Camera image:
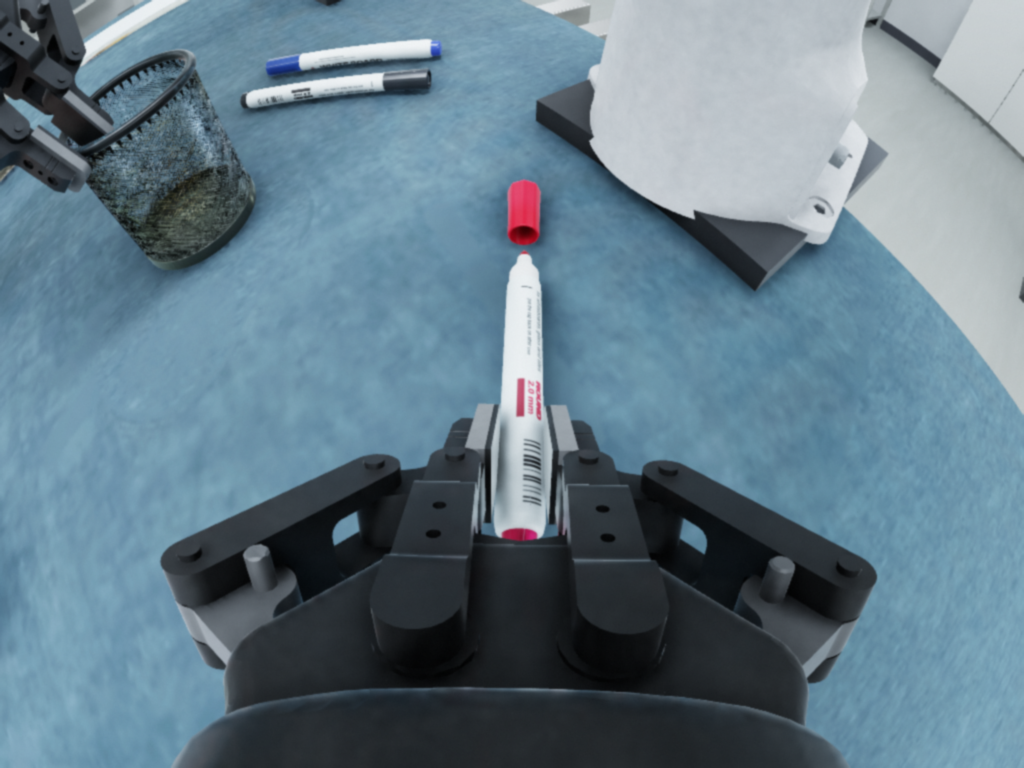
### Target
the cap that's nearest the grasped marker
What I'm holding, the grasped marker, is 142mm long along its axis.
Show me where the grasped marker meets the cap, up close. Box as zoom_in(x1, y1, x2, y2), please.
zoom_in(460, 190, 580, 310)
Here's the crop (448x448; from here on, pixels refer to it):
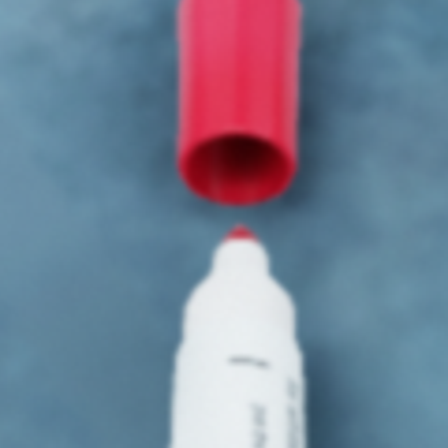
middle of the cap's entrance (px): (236, 169)
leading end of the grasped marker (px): (241, 230)
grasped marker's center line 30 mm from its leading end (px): (238, 386)
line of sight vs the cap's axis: 48.3°
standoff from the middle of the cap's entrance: 13.0 mm
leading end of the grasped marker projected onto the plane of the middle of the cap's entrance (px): (242, 154)
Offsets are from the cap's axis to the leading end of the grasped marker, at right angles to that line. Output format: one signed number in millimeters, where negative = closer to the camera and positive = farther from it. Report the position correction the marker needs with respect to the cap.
3.0
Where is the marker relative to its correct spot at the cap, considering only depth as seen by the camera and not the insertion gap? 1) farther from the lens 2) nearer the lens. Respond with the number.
2
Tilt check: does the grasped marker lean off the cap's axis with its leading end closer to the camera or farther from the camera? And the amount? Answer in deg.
farther, 14.3°
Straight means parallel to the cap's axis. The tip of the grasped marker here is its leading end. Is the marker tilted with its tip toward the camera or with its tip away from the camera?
It's tilted 14.3° with its tip away from the camera.
